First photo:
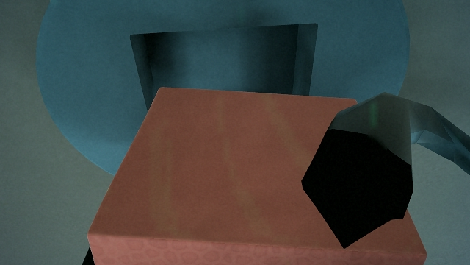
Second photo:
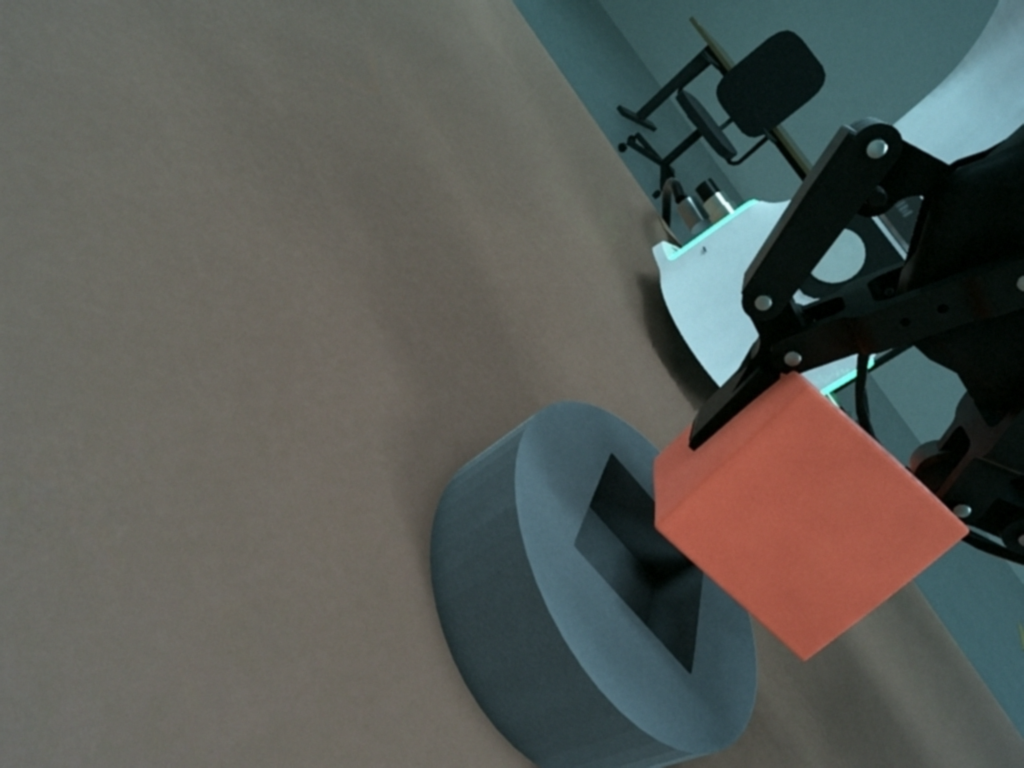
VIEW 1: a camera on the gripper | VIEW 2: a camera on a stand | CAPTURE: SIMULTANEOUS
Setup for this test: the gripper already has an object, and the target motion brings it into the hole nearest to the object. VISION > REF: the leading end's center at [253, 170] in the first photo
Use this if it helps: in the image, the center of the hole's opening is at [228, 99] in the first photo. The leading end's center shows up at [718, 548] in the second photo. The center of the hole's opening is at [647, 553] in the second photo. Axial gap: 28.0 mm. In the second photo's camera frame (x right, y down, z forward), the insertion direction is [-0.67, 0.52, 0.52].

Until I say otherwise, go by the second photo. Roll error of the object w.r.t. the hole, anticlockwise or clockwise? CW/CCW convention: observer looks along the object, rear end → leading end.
Clockwise

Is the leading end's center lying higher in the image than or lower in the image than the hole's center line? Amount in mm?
Lower, 9.0 mm

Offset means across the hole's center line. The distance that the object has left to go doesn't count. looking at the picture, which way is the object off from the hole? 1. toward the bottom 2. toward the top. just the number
1

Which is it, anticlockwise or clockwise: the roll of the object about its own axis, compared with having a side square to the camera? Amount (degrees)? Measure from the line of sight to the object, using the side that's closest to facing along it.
Anticlockwise, 23 deg

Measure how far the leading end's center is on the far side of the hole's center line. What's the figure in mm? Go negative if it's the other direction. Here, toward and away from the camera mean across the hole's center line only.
-3.8

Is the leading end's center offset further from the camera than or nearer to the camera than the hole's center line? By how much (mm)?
Nearer, 3.8 mm

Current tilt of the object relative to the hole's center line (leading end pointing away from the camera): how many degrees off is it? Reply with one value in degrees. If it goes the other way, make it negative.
-9

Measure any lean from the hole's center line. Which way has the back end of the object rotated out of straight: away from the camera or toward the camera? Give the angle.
Away from the camera, 9°
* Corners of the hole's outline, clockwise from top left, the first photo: [128, 34], [321, 21], [301, 146], [158, 157]
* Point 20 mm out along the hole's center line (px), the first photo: [233, 139]
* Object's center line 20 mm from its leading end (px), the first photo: [252, 211]
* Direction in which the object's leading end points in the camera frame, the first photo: [0.06, -0.54, 0.84]
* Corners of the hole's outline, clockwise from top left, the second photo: [611, 451], [706, 560], [691, 675], [572, 545]
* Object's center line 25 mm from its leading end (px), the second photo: [774, 500]
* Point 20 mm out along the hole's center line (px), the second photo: [691, 531]
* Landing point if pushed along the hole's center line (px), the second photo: [654, 578]
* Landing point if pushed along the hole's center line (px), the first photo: [244, 112]

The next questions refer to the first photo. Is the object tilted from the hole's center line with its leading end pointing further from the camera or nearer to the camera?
Further

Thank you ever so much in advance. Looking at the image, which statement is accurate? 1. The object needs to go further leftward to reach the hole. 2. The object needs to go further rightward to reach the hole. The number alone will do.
1

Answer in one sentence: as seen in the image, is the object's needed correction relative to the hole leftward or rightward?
Its needed correction is leftward.
